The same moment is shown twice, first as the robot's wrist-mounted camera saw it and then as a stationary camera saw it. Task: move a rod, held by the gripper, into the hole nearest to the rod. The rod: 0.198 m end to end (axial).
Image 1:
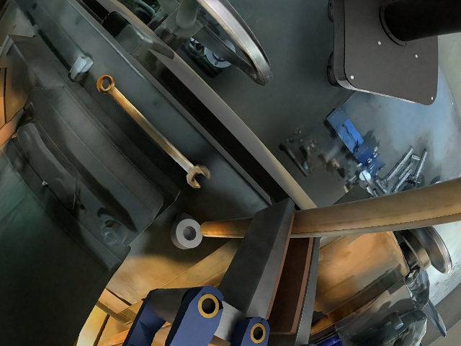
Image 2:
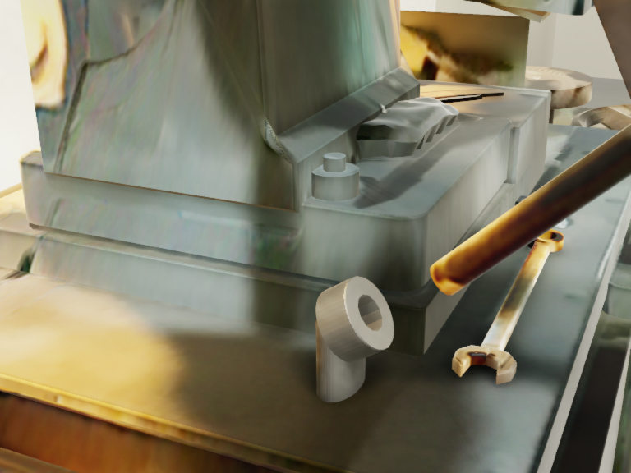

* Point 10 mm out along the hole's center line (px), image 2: (391, 303)
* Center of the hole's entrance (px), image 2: (370, 312)
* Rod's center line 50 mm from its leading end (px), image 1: (237, 228)
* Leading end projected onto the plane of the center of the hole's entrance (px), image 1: (189, 233)
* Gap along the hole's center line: 33.2 mm
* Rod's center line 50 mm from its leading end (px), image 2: (555, 201)
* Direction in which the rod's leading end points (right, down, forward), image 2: [-0.65, 0.53, 0.54]
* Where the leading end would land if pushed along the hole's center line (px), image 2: (369, 312)
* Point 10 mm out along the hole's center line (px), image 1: (194, 232)
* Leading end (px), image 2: (442, 279)
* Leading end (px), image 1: (206, 229)
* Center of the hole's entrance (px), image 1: (189, 233)
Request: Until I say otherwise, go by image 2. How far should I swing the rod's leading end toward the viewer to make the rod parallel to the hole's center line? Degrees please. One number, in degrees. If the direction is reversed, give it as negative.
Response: +2
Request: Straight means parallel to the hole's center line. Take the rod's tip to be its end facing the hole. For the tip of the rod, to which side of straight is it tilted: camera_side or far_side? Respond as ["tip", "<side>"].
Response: ["tip", "far_side"]
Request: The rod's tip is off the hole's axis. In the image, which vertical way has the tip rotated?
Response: Down
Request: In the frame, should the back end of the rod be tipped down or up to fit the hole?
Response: down
